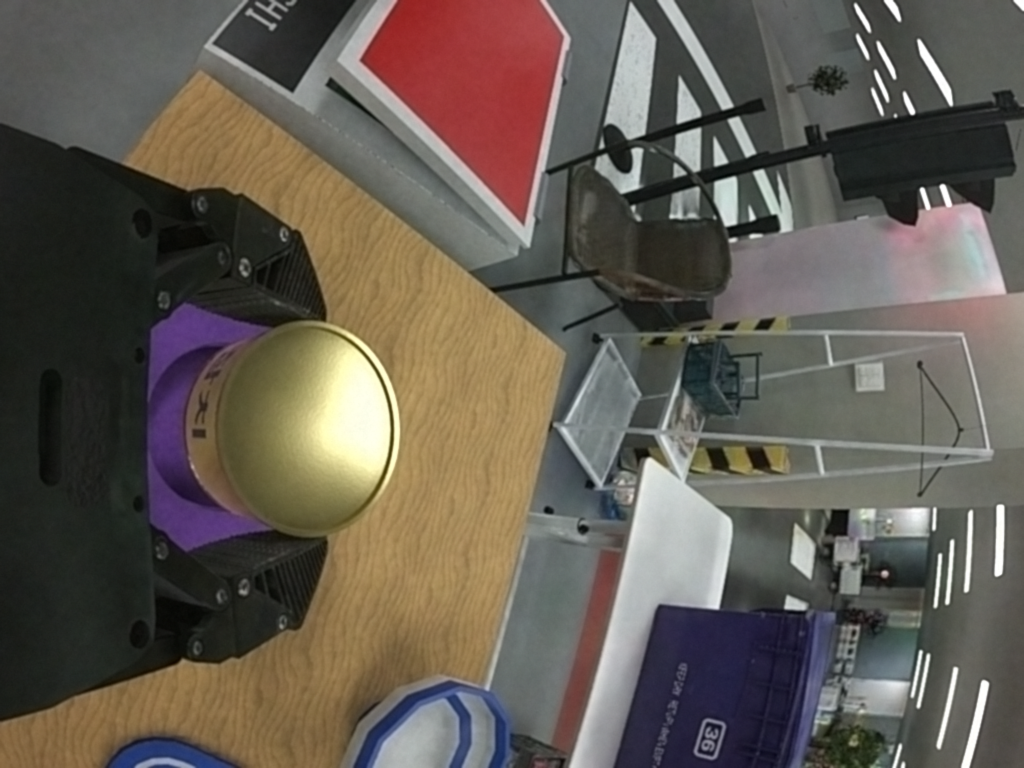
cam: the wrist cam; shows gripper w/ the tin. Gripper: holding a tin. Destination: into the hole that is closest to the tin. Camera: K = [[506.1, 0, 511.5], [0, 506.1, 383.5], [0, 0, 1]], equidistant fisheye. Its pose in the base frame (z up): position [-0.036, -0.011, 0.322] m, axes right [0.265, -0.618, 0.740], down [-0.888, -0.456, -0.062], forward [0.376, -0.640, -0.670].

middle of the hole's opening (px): [226, 427]
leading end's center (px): [267, 428]
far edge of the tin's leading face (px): [341, 431]
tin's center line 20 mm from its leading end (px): [290, 428]
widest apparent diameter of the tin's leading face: 183 px
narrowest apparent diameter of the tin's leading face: 158 px
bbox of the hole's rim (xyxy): [145, 342, 300, 511]
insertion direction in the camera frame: [-0.74, 0.06, 0.67]
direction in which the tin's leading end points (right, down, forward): [-0.81, 0.07, 0.59]
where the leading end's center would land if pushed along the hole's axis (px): [243, 427]
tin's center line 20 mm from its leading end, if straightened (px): [285, 429]
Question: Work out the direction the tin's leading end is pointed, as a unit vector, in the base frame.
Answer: [-0.05, 0.09, -0.99]
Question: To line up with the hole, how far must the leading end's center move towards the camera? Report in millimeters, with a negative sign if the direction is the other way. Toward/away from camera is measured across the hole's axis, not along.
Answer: 8.6
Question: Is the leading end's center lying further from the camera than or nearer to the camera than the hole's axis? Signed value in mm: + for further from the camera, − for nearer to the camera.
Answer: 8.6
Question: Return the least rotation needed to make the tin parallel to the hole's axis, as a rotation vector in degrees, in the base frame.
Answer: [-5, -3, 0]
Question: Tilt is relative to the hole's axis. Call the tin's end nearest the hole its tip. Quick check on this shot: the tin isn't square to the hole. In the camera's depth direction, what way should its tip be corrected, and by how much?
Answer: Away from the camera, 6°
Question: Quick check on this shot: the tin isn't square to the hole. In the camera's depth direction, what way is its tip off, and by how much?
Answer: Toward the camera, 6°
